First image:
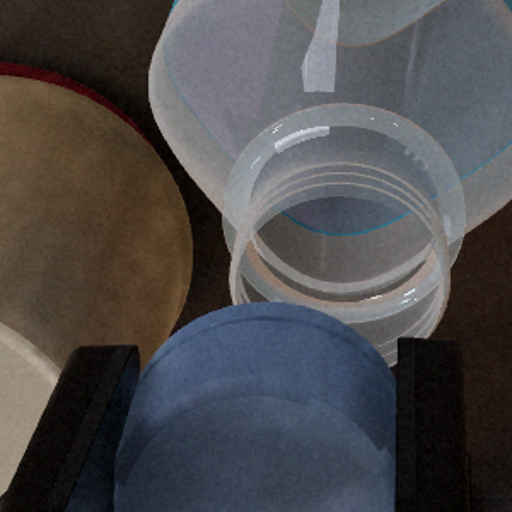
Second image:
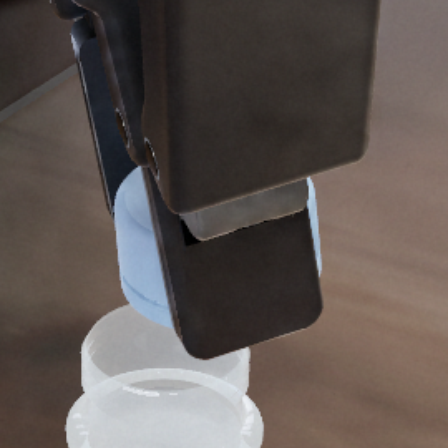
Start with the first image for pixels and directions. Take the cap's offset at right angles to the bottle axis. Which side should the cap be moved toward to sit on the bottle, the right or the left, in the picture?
right
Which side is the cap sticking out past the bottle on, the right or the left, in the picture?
left
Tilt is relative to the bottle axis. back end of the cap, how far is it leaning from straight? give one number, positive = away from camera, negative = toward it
-6°
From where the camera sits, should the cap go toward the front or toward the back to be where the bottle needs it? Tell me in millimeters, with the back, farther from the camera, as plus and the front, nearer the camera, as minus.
-7 mm
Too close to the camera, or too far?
Too far.
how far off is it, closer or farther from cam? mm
farther, 7 mm
